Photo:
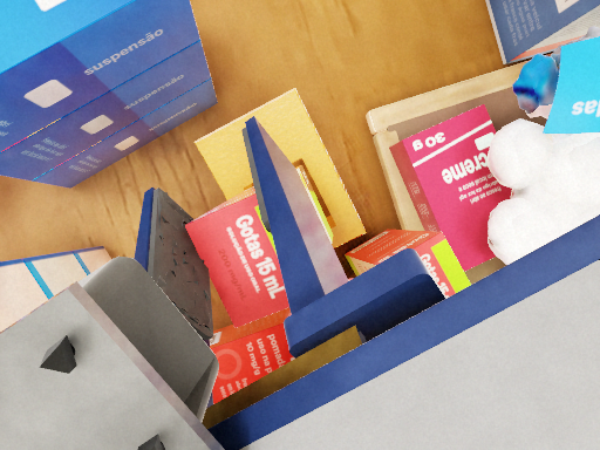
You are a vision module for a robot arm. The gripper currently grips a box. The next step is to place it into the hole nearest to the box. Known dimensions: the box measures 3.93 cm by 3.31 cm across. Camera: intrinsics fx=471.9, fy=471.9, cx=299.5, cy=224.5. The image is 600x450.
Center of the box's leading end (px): [288, 213]
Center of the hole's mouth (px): [290, 207]
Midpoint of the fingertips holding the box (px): [222, 183]
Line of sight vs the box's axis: 13°
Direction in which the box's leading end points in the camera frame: [0.11, -0.20, 0.97]

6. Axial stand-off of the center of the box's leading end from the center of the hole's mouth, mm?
Unclear from nearly end-on: roughly 0 to 21 mm. A side view would help.
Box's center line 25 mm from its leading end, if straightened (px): [287, 227]
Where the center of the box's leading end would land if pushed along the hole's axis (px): [288, 209]

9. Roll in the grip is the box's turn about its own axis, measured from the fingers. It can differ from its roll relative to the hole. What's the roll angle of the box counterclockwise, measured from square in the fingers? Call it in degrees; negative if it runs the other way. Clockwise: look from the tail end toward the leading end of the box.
-9

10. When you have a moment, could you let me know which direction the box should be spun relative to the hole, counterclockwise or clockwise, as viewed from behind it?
Counterclockwise

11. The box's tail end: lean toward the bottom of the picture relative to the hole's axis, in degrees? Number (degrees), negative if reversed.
-5

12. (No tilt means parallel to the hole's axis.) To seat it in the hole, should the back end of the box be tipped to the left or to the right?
right

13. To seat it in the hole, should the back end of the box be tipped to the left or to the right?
right

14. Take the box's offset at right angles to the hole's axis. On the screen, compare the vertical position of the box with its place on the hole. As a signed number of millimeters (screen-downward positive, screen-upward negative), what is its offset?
+1.5 mm
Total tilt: 8°
